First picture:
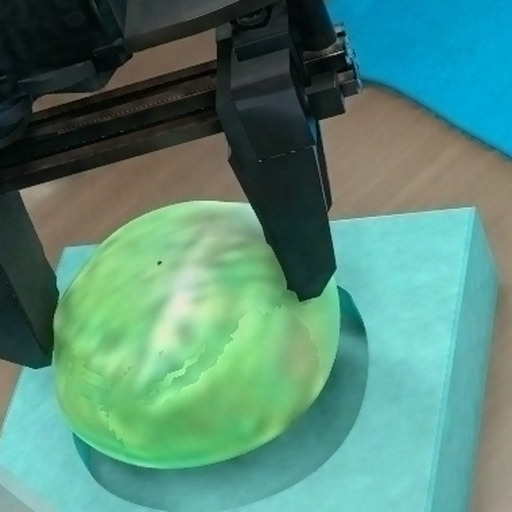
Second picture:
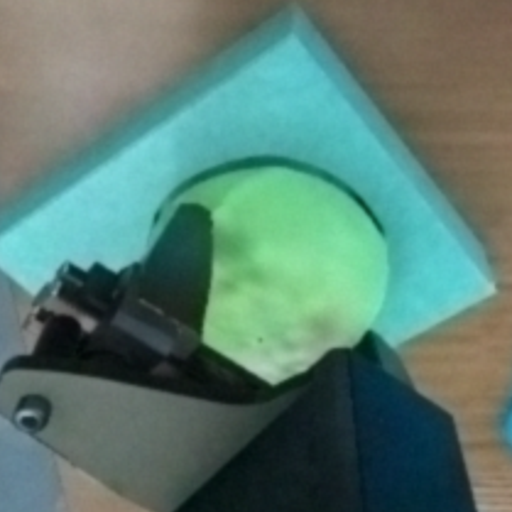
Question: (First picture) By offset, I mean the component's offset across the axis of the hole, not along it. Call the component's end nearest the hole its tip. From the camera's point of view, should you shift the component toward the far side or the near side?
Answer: The near side

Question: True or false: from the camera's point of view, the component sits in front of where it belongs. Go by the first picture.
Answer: False

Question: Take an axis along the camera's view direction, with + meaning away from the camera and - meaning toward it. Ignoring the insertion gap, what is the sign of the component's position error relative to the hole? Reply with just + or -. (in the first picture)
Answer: +
